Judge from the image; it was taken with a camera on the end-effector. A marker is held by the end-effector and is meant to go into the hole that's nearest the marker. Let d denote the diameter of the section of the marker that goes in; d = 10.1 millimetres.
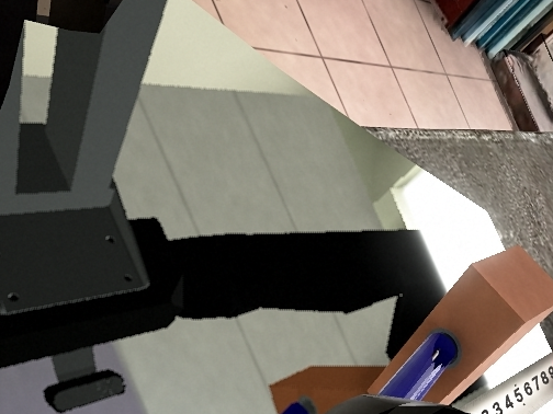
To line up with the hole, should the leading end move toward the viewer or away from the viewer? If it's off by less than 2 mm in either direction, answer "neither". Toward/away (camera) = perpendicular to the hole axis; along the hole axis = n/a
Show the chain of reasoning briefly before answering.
Leading end at (440, 347), hole at (442, 348)
Gap along the axis ≈ 2.6 mm
Pushed straight in, it lands at (445, 345)
Its miss has a component of 3.9 px toward the viewer
Scale that way ≈ 2.56 px/mm
Offset = 3.9 / 2.56 = 1.5 mm
So: neither
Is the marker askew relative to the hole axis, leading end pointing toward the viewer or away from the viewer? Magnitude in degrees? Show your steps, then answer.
Leading end at (440, 347)
20 mm back along its center line: (412, 381)
If it were straight, that would be at (400, 370)
The difference has a component of 3.9 px toward the viewer
At about 2.56 px/mm, that's 3.9 / 2.56 = 1.5 mm
Its back end leans asin(1.5 / 20) = 4° that way, so its leading end points away from the viewer
So: away, 4°
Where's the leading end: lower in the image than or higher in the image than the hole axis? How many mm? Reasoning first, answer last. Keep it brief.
Leading end at (440, 347), hole at (442, 348)
Gap along the axis ≈ 2.6 mm
Pushed straight in, it lands at (445, 345)
Its miss has a component of 2.1 px toward the top of the picture
Scale that way ≈ 3.21 px/mm
Offset = 2.1 / 3.21 = 0.7 mm
So: higher, 0.7 mm
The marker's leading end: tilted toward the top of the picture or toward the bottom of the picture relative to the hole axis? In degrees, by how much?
up, 13°
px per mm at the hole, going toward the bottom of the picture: 3.2
